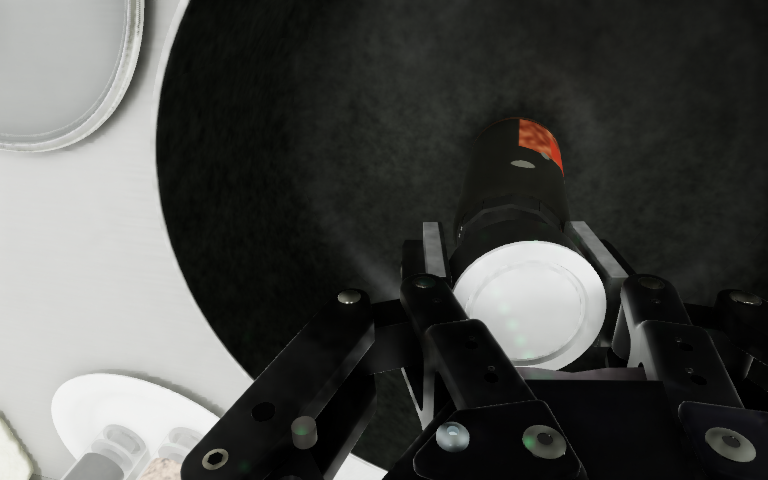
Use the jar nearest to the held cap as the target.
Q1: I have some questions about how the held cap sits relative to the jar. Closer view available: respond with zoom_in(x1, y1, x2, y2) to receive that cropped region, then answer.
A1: zoom_in(370, 120, 660, 410)
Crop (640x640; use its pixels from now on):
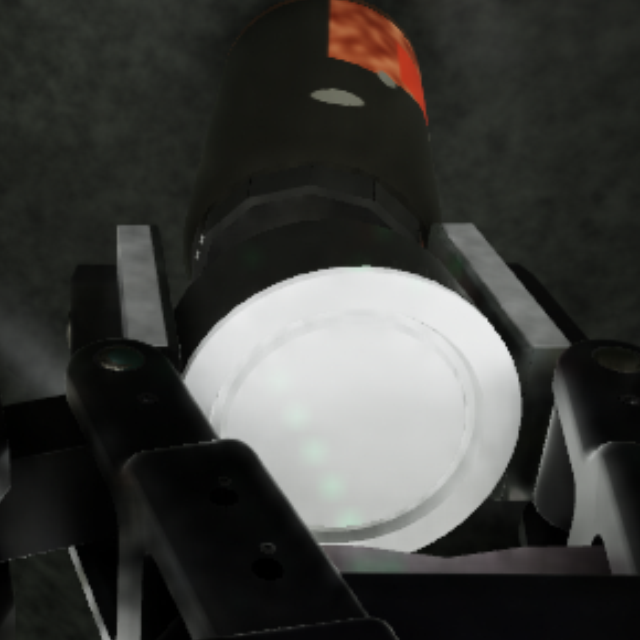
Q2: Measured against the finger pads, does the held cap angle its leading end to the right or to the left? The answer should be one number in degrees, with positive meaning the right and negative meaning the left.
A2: 0
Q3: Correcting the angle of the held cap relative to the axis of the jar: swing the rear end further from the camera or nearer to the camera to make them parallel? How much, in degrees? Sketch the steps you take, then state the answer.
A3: Leading end at x=315, y=363
10 mm back along its center line: x=332, y=401
If it were straight, that would be at x=313, y=410
The difference has a component of 8.6 px nearer to the camera
At about 6.29 px/mm, that's 8.6 / 6.29 = 1.4 mm
Its rear end leans asin(1.4 / 10) = 8° that way, so its leading end points further from the camera
Answer: 8° further
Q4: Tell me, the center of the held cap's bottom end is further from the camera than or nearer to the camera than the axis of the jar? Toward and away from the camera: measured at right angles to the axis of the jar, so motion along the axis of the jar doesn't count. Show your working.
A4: Leading end at x=315, y=363, jar at x=307, y=288
Gap along the axis ≈ 23.5 mm
Pushed straight on, it lands at x=318, y=270
Its miss has a component of 18.8 px nearer to the camera
Scale that way ≈ 5.57 px/mm
Offset = 18.8 / 5.57 = 3.4 mm
Answer: Nearer
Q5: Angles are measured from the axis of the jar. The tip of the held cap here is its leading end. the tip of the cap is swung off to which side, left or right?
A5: left
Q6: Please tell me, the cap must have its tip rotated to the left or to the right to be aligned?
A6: To the right.
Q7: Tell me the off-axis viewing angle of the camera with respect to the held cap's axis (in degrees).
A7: 31
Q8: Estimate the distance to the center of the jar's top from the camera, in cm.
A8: 17.0 cm
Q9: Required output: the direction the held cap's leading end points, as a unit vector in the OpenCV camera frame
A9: [0.03, -0.40, 0.92]
